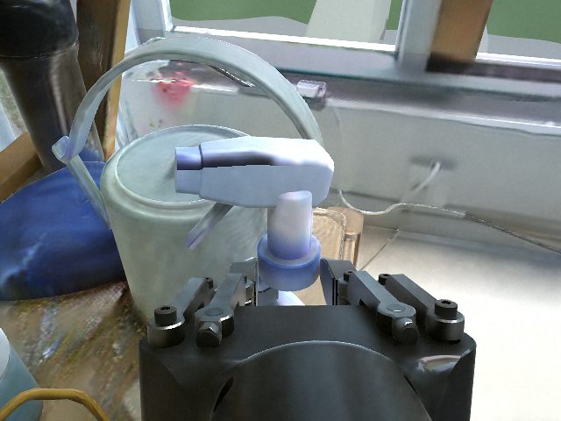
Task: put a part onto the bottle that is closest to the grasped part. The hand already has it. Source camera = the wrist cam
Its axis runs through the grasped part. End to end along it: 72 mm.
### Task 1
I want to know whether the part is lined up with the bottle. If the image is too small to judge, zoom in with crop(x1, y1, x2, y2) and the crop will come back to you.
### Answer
crop(190, 110, 420, 340)
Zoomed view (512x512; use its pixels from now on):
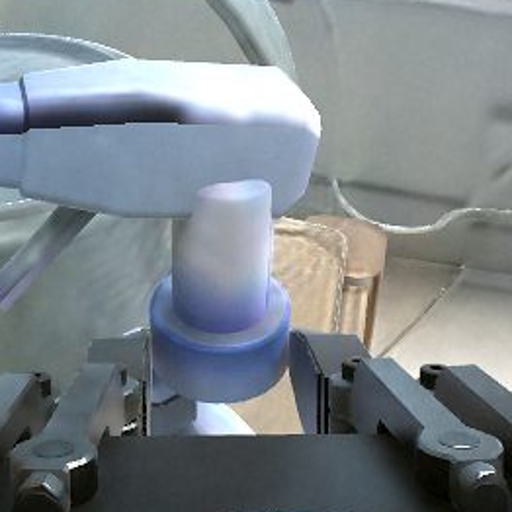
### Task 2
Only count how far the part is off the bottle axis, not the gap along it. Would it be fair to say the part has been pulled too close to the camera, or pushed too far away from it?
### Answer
pulled
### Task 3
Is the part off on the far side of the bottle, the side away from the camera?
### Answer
No
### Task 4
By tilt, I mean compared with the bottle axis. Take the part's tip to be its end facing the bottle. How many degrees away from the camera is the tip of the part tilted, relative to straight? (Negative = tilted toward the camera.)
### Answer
-5°
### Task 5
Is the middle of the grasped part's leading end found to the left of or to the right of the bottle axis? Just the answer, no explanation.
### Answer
right
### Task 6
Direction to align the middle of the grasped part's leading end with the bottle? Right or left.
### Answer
left
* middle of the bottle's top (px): [148, 366]
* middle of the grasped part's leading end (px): [219, 354]
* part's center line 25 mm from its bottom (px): [221, 270]
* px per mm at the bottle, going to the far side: 3.1
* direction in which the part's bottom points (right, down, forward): [-0.01, 0.82, 0.57]
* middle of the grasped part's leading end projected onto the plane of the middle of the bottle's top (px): [218, 382]
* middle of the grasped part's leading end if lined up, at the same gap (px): [147, 338]
